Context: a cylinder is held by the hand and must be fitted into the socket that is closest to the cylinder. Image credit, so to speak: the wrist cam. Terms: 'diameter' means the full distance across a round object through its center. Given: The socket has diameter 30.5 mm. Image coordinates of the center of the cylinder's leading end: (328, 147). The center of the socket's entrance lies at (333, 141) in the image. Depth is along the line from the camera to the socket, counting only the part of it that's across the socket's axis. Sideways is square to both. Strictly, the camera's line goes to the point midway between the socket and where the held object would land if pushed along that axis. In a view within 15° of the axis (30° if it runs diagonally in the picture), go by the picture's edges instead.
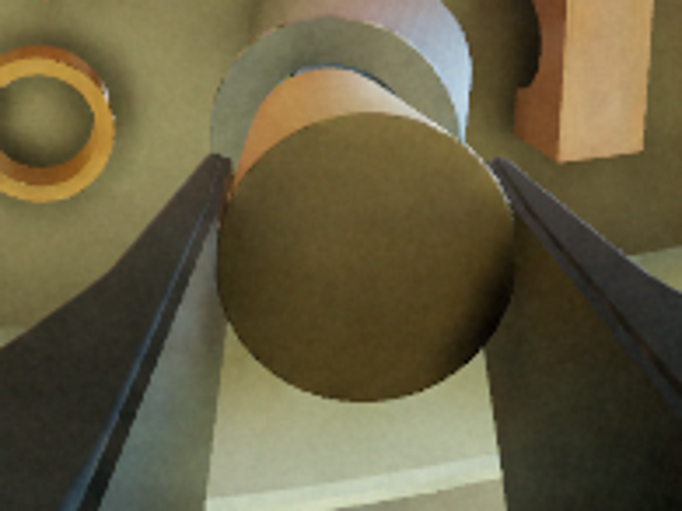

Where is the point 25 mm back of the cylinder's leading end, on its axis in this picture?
(335, 167)

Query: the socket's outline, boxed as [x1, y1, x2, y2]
[254, 63, 414, 216]

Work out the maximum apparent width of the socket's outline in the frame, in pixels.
161

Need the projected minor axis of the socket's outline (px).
150

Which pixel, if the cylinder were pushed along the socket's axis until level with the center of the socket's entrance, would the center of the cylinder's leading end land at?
(332, 141)

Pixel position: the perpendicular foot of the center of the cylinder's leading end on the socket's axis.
(329, 148)

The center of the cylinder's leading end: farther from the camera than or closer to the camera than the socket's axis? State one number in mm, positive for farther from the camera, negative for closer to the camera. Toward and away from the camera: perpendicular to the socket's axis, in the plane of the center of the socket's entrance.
0.0

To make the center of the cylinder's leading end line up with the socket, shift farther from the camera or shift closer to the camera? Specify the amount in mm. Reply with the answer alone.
0.0 mm

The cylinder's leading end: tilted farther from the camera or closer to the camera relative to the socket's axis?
farther

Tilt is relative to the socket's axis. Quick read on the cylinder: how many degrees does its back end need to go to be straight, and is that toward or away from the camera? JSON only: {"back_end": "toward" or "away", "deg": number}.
{"back_end": "away", "deg": 15}

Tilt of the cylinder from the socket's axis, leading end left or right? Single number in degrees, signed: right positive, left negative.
-6

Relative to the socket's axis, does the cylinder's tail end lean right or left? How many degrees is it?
6 degrees right

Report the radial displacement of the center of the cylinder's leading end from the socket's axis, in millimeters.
0.3
